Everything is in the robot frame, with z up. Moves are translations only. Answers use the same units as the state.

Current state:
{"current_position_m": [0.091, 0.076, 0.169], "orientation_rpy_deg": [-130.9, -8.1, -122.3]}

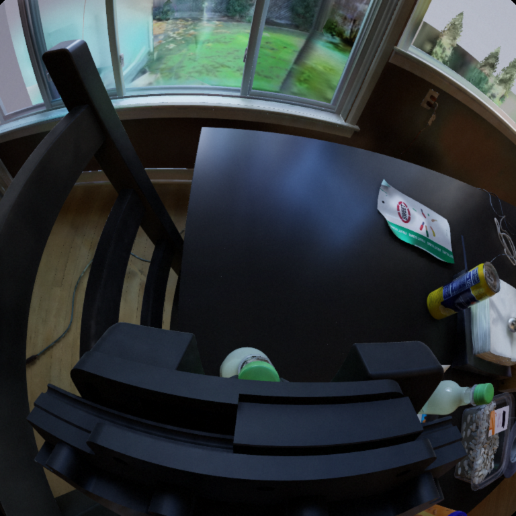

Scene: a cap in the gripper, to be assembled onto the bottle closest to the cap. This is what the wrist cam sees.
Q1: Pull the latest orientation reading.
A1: [-130.9, -8.1, -122.3]
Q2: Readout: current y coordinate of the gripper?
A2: 0.076 m
